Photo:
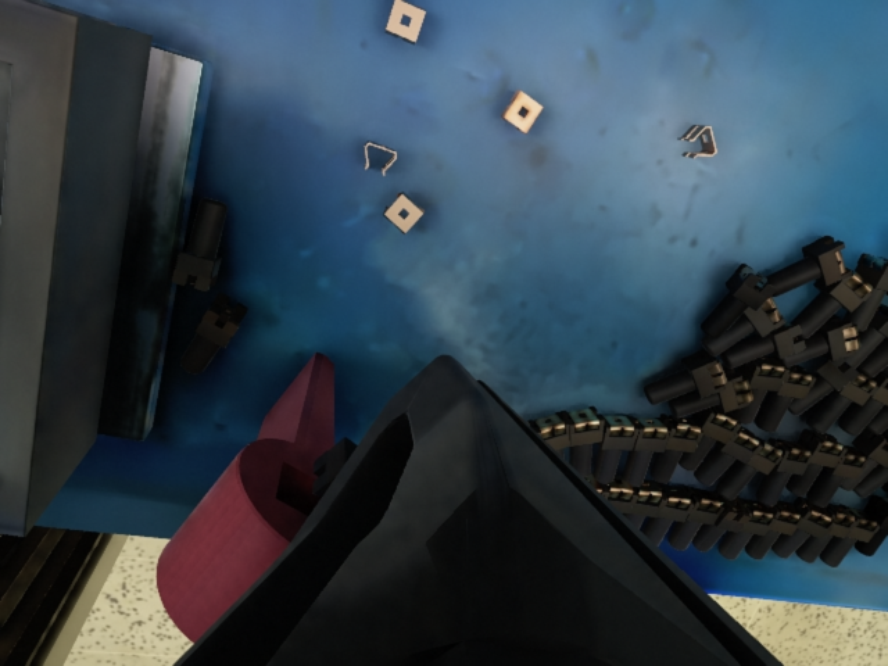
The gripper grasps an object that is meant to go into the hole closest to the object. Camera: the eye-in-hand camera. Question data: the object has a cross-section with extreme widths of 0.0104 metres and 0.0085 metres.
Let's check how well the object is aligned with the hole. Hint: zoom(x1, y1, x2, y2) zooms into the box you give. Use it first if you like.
zoom(200, 420, 410, 630)
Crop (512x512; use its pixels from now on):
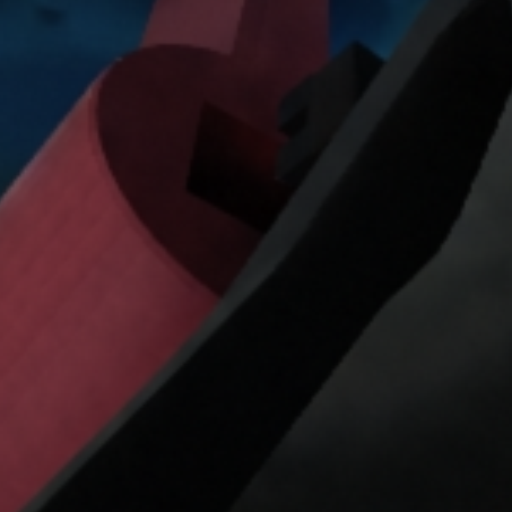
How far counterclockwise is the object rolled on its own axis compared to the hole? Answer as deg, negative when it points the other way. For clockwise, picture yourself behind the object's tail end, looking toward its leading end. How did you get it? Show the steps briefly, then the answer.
Across its leading end, its midline runs from [276, 140] to [382, 212]
Matched to the hole, that would run from [276, 135] to [382, 217]
So it's rolled about 6° counterclockwise
Answer: 6
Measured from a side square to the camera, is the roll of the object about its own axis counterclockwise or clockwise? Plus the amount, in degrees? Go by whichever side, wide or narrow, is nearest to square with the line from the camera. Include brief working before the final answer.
Across its leading end, its midline runs from [276, 140] to [382, 212]
Square to the camera, that would run from [285, 120] to [375, 234]
So it's rolled about 33° counterclockwise
Answer: Counterclockwise, 33 degrees
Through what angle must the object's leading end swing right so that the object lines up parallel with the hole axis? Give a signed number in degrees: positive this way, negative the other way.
9
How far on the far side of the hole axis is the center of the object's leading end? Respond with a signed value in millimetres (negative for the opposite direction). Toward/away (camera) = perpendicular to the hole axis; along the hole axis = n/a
-2.9
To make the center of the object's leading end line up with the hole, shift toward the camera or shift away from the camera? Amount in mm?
Away, 2.9 mm
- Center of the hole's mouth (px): [272, 186]
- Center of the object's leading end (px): [330, 177]
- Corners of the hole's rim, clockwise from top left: [203, 99], [348, 182], [345, 278], [185, 190]
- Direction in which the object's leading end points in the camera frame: [-0.74, 0.64, 0.22]
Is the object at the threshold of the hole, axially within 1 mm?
No
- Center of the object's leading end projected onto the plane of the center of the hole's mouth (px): [287, 227]
